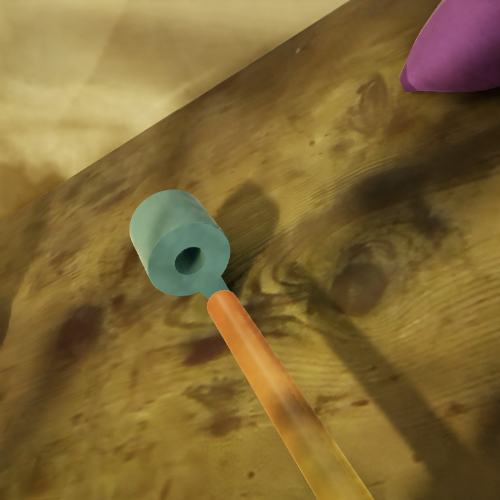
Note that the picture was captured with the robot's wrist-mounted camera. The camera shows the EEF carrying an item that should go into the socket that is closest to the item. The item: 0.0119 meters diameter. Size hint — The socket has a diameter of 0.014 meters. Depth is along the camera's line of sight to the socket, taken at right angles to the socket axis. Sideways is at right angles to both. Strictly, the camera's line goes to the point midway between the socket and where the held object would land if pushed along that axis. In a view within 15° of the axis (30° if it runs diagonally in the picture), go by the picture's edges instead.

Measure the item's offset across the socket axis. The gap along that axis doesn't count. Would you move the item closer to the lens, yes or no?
No
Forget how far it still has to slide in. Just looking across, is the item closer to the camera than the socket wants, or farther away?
closer
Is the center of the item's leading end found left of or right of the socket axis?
right
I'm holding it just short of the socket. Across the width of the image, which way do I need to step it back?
To the left.
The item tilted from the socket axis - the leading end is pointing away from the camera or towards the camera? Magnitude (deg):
towards, 1 deg
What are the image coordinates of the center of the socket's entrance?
[190, 261]
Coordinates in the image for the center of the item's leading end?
[219, 299]
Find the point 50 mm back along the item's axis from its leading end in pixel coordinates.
[281, 398]
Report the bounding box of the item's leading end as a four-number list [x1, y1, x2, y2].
[205, 287, 232, 311]
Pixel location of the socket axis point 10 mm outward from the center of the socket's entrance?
[198, 273]
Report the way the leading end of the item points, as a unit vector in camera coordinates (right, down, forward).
[-0.42, -0.52, 0.74]
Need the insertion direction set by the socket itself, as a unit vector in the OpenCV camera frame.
[-0.42, -0.51, 0.75]
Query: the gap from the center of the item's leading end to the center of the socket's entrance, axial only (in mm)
32 mm
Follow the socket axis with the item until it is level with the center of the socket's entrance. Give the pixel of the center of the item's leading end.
[191, 255]
